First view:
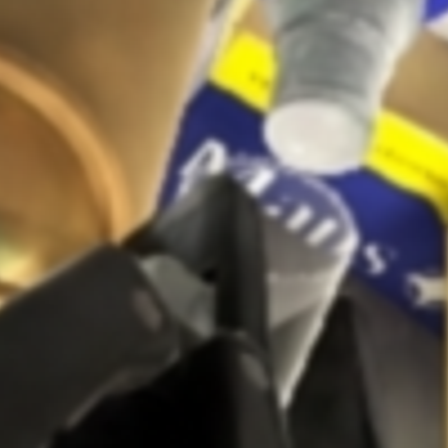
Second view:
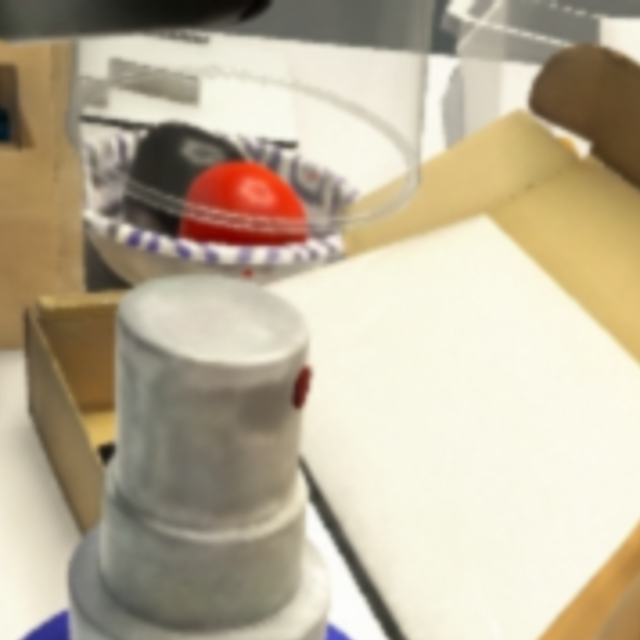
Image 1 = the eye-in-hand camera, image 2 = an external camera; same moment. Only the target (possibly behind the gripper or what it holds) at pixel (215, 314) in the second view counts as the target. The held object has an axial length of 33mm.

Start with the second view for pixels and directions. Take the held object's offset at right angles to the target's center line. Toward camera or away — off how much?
5.0 mm toward the camera.
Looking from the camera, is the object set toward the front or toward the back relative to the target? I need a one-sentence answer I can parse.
It is set toward the front.
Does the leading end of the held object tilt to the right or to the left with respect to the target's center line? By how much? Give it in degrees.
0.7 deg left
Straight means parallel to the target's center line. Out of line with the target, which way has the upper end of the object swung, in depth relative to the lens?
Toward the lens
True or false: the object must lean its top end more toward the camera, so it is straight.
False
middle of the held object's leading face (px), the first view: x=266, y=219
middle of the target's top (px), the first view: x=318, y=138
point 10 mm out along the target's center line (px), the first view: x=308, y=185
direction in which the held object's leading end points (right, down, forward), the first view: [0.29, -0.73, 0.61]
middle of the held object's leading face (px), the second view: x=249, y=148
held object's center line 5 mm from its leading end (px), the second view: x=254, y=84
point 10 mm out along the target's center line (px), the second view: x=220, y=207
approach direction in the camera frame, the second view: [-0.19, 0.77, 0.61]
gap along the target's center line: 17.1 mm
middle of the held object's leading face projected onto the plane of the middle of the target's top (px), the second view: x=236, y=342
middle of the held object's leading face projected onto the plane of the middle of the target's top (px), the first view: x=284, y=137
